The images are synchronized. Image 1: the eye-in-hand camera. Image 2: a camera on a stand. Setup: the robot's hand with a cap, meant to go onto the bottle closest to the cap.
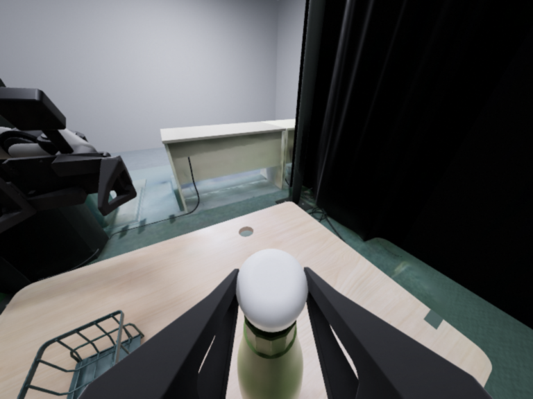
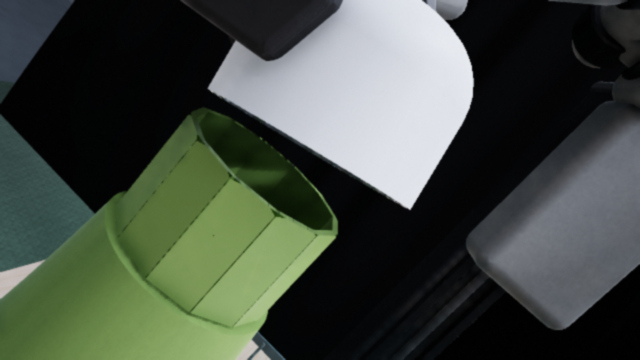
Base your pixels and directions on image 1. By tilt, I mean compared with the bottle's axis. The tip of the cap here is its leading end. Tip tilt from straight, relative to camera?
15° away from the camera.
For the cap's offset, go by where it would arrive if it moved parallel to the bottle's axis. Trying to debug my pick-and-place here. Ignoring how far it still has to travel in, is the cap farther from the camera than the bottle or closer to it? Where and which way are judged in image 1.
Farther
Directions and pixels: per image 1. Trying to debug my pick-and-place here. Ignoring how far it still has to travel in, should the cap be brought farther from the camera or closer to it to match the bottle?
Closer
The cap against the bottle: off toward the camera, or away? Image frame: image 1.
away
